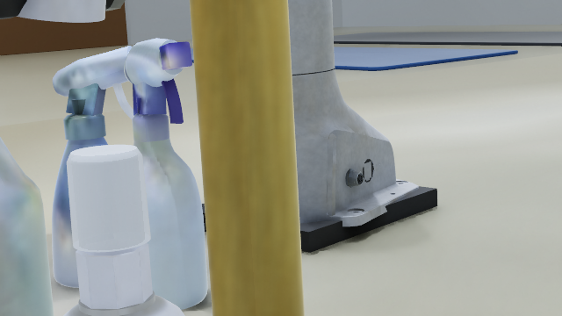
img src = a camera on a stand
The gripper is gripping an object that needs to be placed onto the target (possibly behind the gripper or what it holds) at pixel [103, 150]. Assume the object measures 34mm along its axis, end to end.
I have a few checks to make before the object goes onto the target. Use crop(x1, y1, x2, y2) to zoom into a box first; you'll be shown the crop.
crop(0, 0, 230, 230)
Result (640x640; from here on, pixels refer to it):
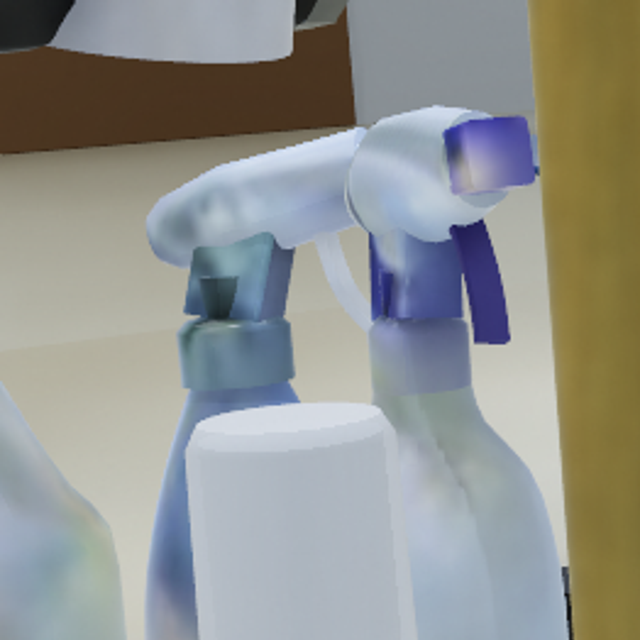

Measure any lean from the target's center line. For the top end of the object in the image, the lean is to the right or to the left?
right

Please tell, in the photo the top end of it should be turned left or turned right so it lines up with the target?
left

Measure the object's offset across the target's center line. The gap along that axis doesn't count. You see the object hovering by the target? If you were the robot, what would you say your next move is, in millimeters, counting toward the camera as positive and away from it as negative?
-5 mm

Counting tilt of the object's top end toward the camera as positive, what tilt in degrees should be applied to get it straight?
-8°

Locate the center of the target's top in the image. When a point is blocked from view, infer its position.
(288,417)

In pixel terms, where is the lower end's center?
(150,39)

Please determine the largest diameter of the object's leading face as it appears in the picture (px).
285 px

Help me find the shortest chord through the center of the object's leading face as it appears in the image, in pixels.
38 px

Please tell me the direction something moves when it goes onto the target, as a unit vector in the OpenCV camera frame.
[0.06, 0.98, 0.17]

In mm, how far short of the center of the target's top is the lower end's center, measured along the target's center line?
32 mm

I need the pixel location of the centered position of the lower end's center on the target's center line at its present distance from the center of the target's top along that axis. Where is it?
(253,33)

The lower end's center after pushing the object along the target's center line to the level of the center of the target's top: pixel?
(190,436)
